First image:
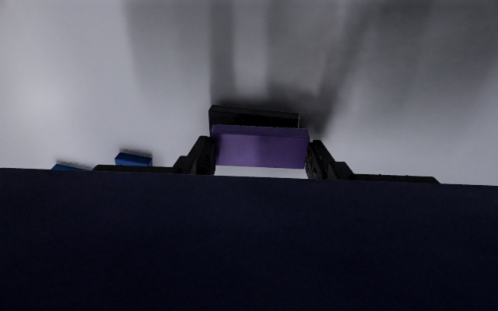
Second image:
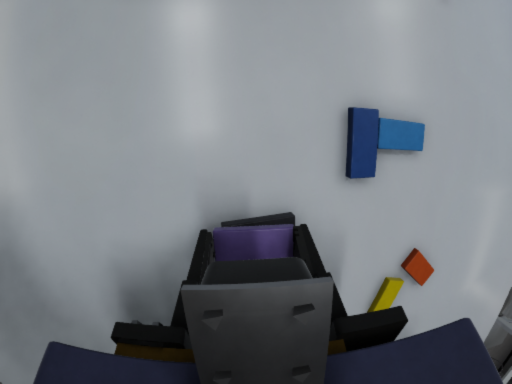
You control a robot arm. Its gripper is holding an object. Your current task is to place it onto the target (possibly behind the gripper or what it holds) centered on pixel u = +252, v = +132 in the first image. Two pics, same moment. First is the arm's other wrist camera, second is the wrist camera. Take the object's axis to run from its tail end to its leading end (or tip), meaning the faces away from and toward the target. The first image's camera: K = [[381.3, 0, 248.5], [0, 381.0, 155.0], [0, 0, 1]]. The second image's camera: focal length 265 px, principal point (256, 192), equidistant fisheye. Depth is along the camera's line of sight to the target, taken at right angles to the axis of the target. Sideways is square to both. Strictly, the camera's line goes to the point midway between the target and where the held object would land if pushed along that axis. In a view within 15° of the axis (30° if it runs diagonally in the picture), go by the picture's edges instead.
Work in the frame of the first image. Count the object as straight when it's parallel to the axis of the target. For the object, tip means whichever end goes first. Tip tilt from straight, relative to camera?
4° toward the camera.
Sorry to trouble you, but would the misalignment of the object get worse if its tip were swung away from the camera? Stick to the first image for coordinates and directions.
No
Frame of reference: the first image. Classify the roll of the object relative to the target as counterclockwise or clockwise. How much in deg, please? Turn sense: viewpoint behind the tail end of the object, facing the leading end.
clockwise, 3°
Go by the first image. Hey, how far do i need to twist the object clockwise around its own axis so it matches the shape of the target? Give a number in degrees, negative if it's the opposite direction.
-3
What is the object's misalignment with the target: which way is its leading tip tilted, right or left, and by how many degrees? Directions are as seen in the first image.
Left, 11 degrees
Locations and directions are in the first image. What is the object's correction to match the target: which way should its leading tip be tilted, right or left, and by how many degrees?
Right, 11 degrees
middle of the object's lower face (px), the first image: (259, 142)
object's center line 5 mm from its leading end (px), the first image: (259, 149)
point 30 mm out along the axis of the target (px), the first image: (238, 169)
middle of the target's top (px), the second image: (260, 236)
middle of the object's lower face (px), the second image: (254, 242)
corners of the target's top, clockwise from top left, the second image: (220, 226), (295, 214), (296, 245), (225, 257)
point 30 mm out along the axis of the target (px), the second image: (274, 262)
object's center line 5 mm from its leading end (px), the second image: (254, 245)
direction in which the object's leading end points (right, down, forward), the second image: [-0.03, -0.19, 0.98]
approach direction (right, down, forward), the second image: [-0.21, -0.27, 0.94]
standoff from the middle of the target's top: 7.0 mm
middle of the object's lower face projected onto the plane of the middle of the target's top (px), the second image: (251, 236)
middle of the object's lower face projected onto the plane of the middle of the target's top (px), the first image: (262, 134)
